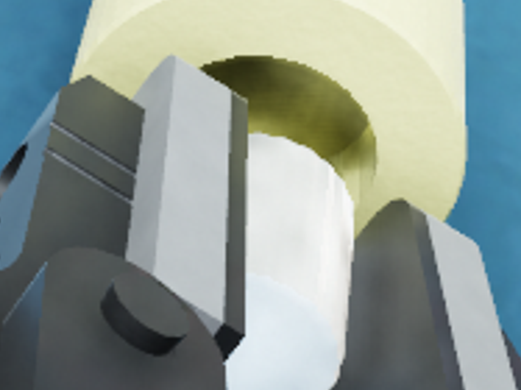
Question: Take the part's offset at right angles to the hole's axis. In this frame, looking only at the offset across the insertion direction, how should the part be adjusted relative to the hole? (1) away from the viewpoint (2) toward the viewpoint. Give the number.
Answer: 2

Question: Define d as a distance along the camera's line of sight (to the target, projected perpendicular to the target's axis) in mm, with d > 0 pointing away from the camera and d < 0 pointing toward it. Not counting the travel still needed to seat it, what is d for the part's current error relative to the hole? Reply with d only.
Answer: 3

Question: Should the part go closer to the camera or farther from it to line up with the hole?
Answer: Closer
